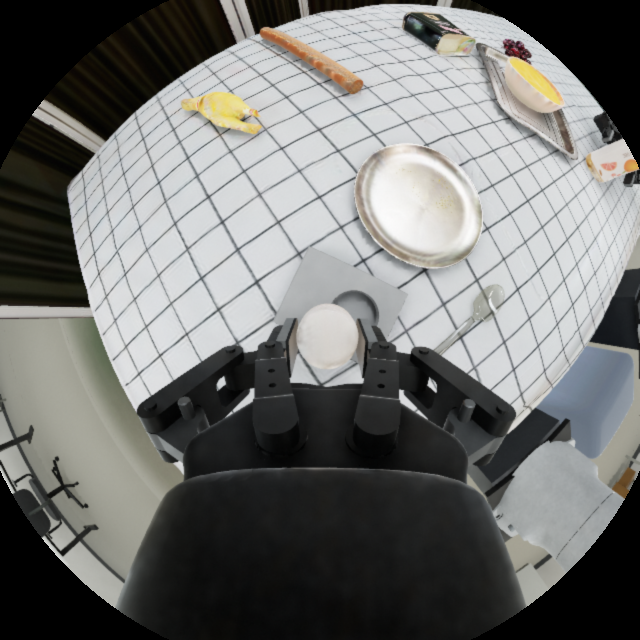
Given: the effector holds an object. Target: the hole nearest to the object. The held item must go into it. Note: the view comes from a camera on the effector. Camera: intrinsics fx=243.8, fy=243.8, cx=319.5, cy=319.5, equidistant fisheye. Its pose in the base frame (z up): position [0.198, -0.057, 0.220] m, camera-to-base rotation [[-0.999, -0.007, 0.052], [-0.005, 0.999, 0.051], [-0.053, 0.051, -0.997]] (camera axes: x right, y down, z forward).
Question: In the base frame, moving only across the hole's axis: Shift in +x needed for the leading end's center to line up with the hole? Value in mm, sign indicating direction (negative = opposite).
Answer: -20
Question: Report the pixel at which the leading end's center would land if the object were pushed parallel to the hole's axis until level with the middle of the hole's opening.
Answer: (328, 328)
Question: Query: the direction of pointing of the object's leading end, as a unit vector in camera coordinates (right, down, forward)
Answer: [0.03, -0.17, 0.98]
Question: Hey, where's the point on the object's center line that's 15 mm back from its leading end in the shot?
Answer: (327, 338)
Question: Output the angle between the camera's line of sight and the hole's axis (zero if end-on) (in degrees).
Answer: 5.4
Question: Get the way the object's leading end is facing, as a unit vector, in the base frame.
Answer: [0.02, -0.12, -0.99]
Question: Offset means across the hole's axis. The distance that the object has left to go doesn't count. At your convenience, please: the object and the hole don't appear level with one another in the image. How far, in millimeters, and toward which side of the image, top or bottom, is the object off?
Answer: Toward the bottom, 9 mm
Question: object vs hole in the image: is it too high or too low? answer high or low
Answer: low
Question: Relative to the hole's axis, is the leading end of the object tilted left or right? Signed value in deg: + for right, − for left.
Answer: -1.1
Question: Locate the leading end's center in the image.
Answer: (327, 332)
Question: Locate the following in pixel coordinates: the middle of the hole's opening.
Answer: (353, 316)
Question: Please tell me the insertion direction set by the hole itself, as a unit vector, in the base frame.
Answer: [0.00, 0.00, -1.00]
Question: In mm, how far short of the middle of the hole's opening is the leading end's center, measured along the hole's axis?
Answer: Hard to tell from nearly end-on: probably 29 to 50 mm. A side view would help.
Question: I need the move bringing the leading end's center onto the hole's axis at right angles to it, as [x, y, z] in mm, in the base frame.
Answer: [-20.5, -9.3, 0.0]
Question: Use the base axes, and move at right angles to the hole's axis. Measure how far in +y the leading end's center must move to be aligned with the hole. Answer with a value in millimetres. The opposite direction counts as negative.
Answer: -9
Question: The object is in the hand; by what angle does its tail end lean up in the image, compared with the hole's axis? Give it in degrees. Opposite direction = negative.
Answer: -7.0
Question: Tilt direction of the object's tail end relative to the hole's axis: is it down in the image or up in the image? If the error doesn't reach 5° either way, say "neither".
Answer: Down
